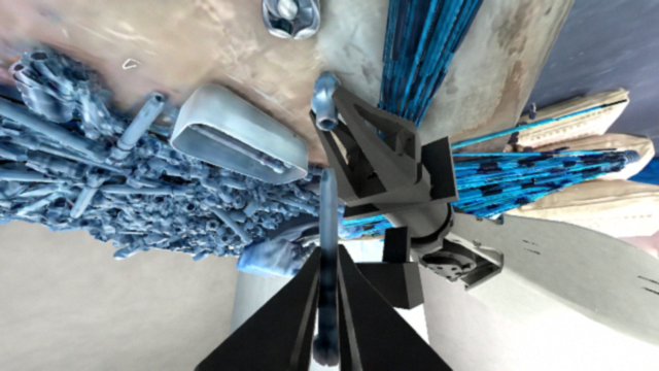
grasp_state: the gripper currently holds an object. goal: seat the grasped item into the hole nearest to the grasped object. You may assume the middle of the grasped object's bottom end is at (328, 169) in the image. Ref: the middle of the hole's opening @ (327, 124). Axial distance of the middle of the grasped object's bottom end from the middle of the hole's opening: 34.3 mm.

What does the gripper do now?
Tilt the object's rear end 8.2° toward the viewer, pivoting on its leading end. Then guide it straight in.
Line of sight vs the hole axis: 51.9°
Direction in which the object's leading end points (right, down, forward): [-0.01, -0.98, 0.22]
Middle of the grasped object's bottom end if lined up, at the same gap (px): (327, 169)
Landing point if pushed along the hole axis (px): (327, 124)
